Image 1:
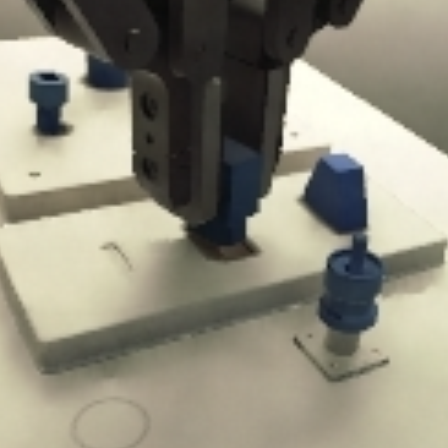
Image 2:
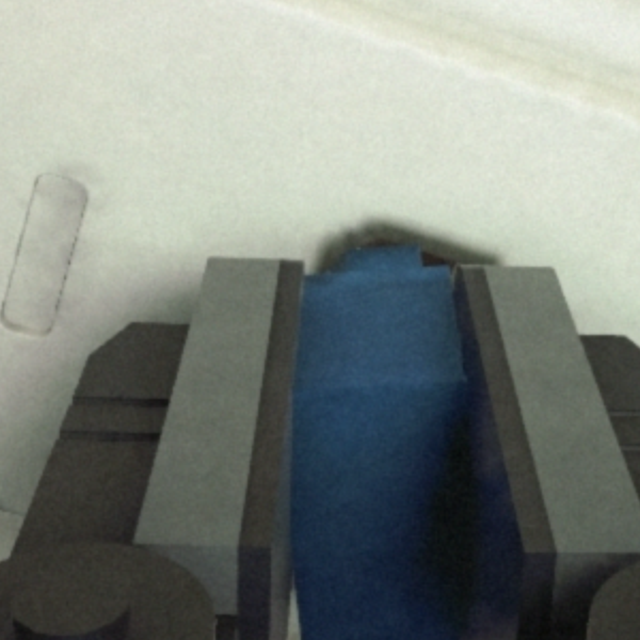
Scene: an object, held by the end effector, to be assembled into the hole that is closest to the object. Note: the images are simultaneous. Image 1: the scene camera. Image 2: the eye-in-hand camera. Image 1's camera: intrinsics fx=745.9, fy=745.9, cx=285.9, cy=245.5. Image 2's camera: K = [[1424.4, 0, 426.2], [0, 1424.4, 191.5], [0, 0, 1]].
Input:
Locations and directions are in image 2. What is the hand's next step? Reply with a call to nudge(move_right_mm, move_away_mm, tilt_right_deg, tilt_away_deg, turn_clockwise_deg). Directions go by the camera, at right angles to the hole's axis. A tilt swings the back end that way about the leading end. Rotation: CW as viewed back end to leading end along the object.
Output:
nudge(0.2, 1.8, 0, 1, 22)
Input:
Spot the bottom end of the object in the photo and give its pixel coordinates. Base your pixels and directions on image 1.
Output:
[213, 232]
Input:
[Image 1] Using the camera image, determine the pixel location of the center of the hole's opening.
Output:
[218, 237]
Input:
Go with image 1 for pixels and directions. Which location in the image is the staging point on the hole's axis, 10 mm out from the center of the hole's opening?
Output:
[220, 205]
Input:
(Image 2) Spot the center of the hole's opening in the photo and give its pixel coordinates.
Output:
[379, 355]
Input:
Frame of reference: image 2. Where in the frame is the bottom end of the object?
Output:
[376, 340]
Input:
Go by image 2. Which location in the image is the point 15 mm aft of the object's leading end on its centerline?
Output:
[379, 436]
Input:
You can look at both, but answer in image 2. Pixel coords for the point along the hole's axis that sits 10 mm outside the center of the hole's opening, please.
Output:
[381, 419]
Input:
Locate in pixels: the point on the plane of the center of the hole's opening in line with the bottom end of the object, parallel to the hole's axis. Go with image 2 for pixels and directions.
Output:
[376, 336]
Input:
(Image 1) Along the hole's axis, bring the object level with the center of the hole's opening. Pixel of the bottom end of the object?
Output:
[213, 235]
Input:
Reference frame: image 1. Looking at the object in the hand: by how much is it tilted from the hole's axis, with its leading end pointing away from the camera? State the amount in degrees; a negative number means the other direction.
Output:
-1
